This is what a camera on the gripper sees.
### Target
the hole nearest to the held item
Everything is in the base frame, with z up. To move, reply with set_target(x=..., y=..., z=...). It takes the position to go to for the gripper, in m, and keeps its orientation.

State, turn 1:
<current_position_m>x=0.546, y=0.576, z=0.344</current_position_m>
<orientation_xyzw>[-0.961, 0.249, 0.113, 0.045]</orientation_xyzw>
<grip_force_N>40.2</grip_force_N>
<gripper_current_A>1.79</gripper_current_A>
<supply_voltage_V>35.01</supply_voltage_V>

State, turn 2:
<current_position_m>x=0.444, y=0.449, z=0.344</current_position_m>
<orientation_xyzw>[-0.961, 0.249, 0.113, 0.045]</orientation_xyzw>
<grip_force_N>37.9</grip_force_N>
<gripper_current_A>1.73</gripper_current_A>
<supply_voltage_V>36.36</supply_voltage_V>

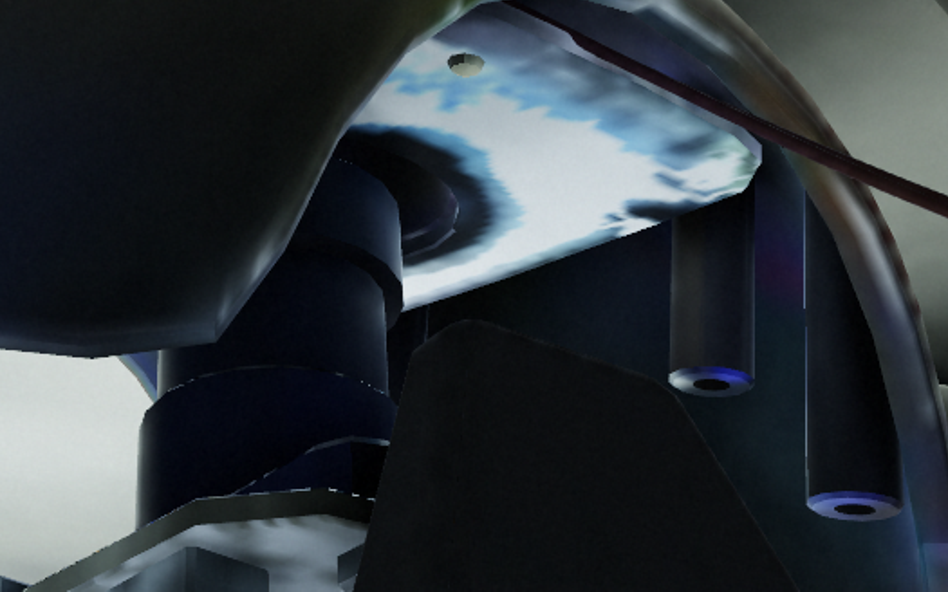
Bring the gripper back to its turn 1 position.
set_target(x=0.546, y=0.576, z=0.344)
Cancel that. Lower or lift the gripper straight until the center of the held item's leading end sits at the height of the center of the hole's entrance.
set_target(x=0.444, y=0.449, z=0.341)
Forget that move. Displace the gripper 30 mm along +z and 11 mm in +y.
set_target(x=0.444, y=0.460, z=0.374)
